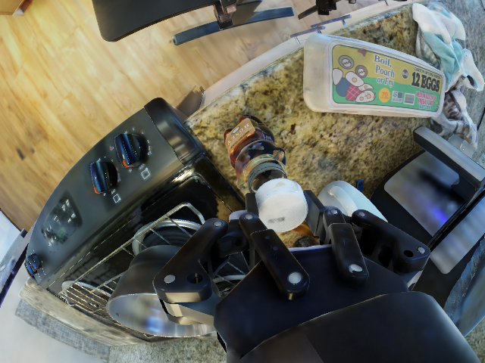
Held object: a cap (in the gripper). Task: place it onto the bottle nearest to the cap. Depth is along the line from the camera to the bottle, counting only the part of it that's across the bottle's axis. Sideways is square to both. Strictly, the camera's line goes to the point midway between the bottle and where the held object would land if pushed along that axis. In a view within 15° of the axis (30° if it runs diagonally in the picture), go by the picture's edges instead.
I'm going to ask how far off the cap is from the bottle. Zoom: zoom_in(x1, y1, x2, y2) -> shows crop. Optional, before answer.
zoom_in(230, 160, 330, 260)
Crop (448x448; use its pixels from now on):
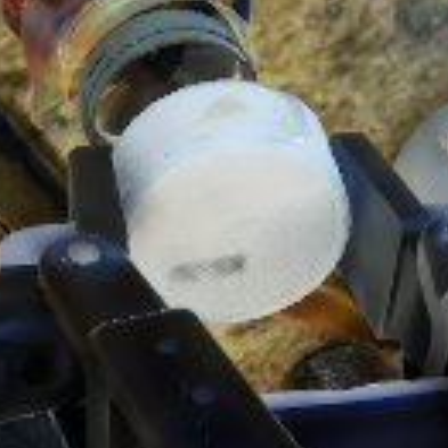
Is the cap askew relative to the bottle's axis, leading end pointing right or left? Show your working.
Leading end at (218, 174)
10 mm back along its center line: (228, 209)
If it were straight, that would be at (235, 207)
The difference has a component of 6.8 px left
At about 5.79 px/mm, that's 6.8 / 5.79 = 1.2 mm
Its back end leans asin(1.2 / 10) = 7° that way, so its leading end points right
=> right
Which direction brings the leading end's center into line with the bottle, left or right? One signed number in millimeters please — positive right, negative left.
-2.3
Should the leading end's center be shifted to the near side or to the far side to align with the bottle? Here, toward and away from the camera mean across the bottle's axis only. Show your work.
Leading end at (218, 174), bottle at (177, 117)
Gap along the axis ≈ 11.0 mm
Pushed straight on, it lands at (202, 141)
Its miss has a component of 32.6 px to the far side
Scale that way ≈ 4.24 px/mm
Offset = 32.6 / 4.24 = 7.7 mm
=> near side
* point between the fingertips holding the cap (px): (218, 181)
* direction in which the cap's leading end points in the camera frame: [-0.02, -0.54, 0.84]
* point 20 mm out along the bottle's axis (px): (206, 179)
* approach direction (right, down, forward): [-0.14, -0.51, 0.85]
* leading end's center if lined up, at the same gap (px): (193, 150)
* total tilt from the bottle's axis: 7°
